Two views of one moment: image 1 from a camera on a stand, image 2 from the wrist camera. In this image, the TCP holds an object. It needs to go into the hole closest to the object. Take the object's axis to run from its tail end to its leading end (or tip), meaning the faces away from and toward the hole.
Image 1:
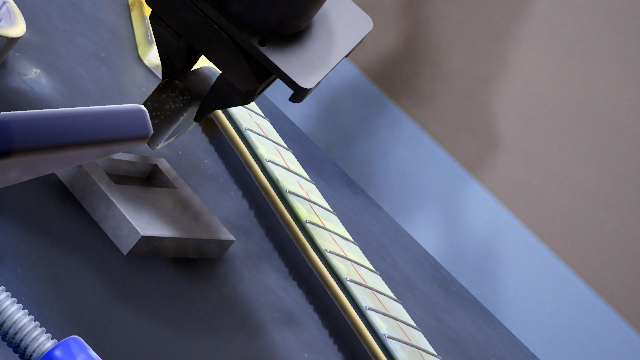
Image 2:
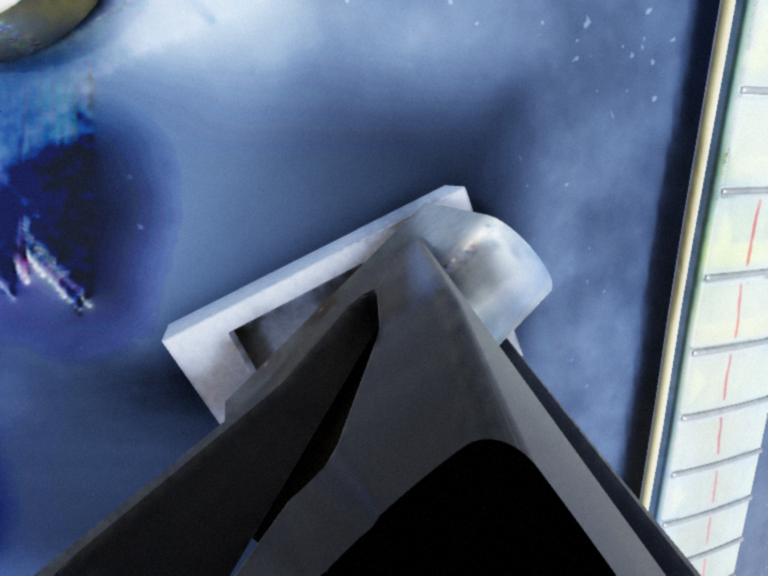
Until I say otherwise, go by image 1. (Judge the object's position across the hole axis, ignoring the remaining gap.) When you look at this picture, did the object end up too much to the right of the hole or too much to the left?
left

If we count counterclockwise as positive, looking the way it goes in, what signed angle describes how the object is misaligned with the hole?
18°
